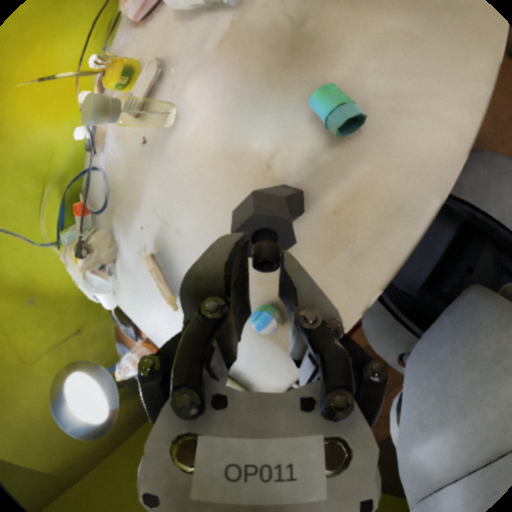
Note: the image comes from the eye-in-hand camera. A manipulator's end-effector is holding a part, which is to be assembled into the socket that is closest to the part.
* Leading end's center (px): (266, 249)
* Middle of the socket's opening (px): (264, 238)
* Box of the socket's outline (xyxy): [251, 228, 278, 248]
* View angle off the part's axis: 51°
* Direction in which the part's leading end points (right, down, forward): [0.05, -0.80, 0.60]
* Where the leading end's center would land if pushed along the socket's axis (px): (264, 232)
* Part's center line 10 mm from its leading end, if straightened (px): (267, 262)
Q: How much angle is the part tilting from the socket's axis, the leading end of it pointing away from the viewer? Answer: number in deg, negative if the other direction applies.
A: -7
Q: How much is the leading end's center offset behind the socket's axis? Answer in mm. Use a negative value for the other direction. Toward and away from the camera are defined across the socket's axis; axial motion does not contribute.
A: -5
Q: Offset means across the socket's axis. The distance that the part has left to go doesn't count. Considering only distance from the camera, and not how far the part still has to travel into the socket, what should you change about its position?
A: Move it farther from the camera
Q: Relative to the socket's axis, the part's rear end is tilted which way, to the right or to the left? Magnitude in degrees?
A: 5° left
